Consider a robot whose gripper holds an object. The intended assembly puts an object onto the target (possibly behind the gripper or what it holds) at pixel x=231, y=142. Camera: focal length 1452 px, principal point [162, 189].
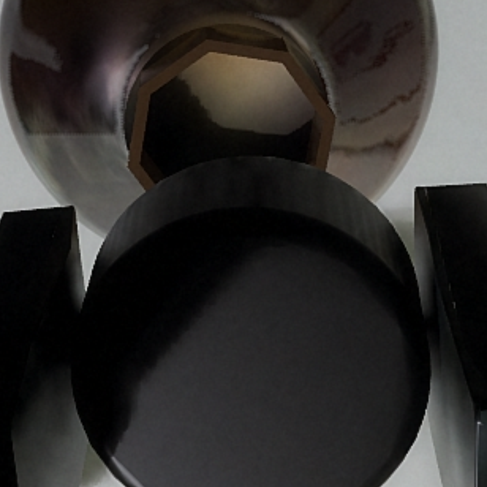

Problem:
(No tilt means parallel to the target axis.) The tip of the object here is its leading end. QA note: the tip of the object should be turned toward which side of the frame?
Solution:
Left

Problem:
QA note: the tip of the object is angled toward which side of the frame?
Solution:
Right
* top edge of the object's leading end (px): [255, 153]
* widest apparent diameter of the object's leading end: 332 px
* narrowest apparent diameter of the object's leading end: 304 px

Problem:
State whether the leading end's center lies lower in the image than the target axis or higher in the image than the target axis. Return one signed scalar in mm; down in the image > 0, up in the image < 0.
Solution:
+6.5

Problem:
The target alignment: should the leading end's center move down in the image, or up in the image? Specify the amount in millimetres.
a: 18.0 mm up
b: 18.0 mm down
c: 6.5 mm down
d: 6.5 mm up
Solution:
d
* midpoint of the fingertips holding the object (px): [252, 279]

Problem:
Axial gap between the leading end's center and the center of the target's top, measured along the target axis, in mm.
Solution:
Can't tell exactly from nearly end-on: probably 37 to 55 mm. A look from the side would help.
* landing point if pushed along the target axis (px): [235, 195]
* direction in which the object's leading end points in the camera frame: [0.08, -0.31, 0.95]
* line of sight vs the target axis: 14°

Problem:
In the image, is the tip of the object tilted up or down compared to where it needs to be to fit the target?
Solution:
up
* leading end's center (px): [252, 312]
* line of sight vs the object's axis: 23°
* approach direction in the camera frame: [0.01, -0.26, 0.96]
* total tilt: 5°
